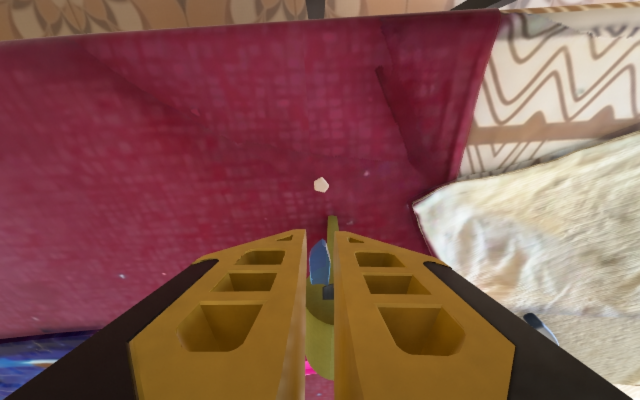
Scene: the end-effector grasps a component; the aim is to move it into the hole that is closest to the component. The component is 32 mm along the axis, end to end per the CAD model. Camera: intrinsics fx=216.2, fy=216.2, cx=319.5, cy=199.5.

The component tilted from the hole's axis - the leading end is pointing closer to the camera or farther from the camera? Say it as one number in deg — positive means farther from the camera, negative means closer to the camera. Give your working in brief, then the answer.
Leading end at (319, 281)
30 mm back along its center line: (320, 245)
If it were straight, that would be at (320, 227)
The difference has a component of 14.8 px closer to the camera
At about 1.62 px/mm, that's 14.8 / 1.62 = 9.1 mm
Its back end leans asin(9.1 / 30) = 18° that way, so its leading end points farther from the camera
Answer: 18
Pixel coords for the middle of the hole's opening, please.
(337, 291)
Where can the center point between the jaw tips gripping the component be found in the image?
(320, 245)
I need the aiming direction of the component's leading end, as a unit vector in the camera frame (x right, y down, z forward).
[-0.01, 0.70, 0.71]
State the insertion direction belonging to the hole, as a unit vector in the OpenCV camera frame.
[0.00, 0.89, 0.46]
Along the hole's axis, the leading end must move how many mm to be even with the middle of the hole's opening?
5.5 mm
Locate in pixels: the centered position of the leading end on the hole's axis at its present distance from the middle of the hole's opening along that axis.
(338, 282)
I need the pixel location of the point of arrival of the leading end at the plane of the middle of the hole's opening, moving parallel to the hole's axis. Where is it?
(319, 290)
